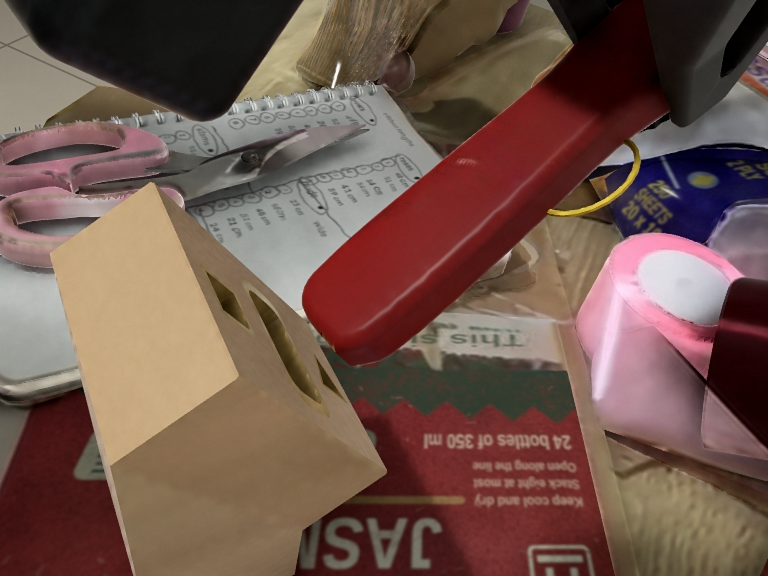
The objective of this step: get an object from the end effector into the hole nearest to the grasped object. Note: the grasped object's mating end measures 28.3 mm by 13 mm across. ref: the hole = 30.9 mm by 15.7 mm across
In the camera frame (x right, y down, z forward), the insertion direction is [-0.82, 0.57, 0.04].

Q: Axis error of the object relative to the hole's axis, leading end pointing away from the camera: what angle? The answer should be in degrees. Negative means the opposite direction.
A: -3
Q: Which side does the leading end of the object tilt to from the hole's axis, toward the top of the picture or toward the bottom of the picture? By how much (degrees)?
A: 7 deg down
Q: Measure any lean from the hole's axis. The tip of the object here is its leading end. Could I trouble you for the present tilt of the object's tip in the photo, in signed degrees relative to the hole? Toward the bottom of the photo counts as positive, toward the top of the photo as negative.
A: +7°
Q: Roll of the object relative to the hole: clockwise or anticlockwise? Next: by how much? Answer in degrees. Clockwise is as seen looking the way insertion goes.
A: 7 deg clockwise
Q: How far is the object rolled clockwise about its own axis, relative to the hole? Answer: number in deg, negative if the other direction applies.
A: 7
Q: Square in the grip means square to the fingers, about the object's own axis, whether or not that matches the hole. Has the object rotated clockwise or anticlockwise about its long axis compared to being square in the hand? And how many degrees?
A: 11 deg clockwise
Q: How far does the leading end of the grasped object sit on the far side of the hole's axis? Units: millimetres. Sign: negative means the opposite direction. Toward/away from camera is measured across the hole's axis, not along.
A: -1.0
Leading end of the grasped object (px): [323, 337]
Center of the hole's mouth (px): [284, 345]
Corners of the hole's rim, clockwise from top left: [244, 284], [275, 311], [325, 408], [295, 386]
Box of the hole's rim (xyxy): [244, 284, 325, 408]
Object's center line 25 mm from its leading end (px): [404, 266]
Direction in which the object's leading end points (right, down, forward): [-0.75, 0.66, -0.01]
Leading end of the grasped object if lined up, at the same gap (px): [315, 324]
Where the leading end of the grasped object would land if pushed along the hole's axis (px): [292, 358]
